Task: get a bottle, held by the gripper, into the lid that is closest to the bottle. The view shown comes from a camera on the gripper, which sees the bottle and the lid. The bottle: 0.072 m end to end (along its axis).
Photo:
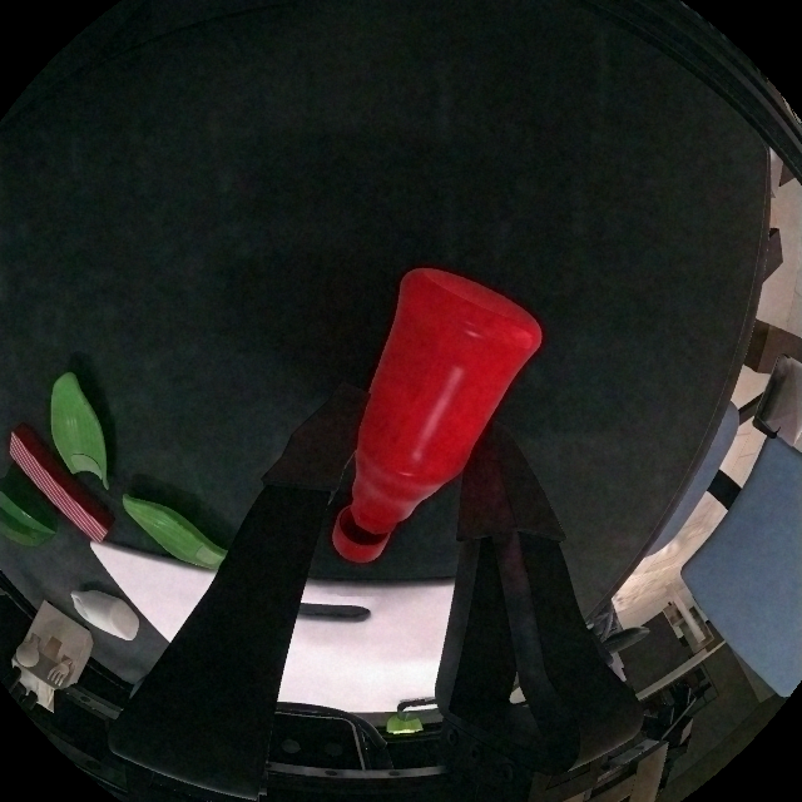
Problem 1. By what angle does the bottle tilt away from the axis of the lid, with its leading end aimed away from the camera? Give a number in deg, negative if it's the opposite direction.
0
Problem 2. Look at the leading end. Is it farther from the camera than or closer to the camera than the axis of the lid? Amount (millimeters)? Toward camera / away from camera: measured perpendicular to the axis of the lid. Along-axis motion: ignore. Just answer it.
closer, 7.7 mm
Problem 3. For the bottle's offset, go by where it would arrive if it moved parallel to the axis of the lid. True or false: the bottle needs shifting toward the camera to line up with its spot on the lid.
False
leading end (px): x=374, y=513
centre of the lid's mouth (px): x=364, y=524
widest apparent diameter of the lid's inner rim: 48 px
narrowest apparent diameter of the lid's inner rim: 37 px
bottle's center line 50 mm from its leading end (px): x=439, y=381
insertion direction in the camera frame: [-0.29, 0.80, 0.52]
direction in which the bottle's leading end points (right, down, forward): [-0.33, 0.79, 0.52]
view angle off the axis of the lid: 37°
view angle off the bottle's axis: 39°
